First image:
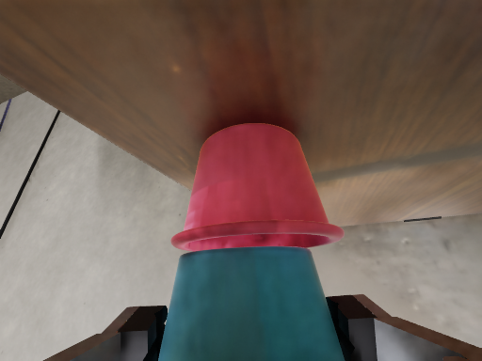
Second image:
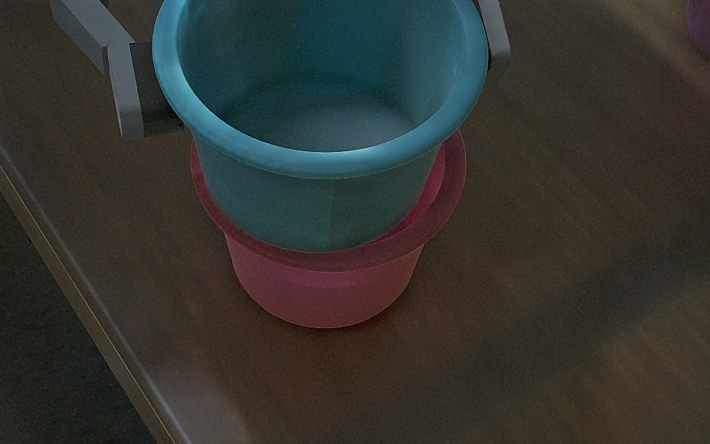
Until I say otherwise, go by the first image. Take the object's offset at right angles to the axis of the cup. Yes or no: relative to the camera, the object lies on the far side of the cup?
Yes

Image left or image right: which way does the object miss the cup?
Image left

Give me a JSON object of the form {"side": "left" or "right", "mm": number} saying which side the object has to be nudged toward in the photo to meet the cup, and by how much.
{"side": "right", "mm": 4.9}
